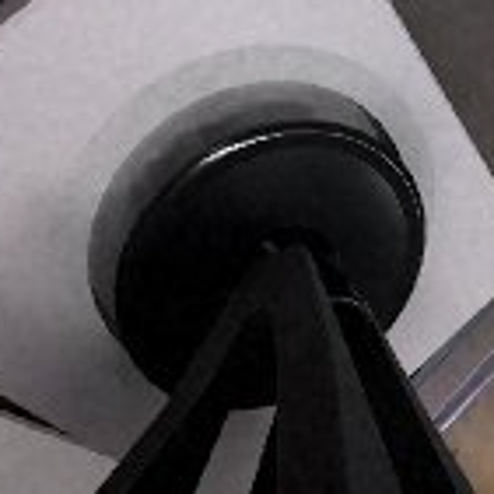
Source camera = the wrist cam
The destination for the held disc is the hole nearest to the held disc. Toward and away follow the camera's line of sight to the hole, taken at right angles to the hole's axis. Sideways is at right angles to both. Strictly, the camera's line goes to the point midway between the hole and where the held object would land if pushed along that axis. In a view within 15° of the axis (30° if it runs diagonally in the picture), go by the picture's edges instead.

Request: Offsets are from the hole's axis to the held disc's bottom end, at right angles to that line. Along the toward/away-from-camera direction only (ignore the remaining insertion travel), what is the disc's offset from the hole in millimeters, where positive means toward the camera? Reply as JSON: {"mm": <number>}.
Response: {"mm": -8.5}
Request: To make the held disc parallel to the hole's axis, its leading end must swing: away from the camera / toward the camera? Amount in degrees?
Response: away, 0.7°
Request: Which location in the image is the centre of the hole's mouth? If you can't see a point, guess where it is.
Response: (265, 242)
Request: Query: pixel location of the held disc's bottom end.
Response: (282, 269)
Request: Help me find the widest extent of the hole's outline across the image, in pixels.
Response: 342 px
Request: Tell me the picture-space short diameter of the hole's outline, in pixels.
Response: 277 px
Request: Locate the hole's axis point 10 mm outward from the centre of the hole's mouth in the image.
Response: (281, 264)
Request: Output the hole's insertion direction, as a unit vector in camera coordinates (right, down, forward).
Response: [-0.43, -0.36, 0.83]
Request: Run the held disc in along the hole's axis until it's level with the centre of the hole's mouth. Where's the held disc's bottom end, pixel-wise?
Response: (280, 268)
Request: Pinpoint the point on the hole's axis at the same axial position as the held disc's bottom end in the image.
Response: (266, 244)
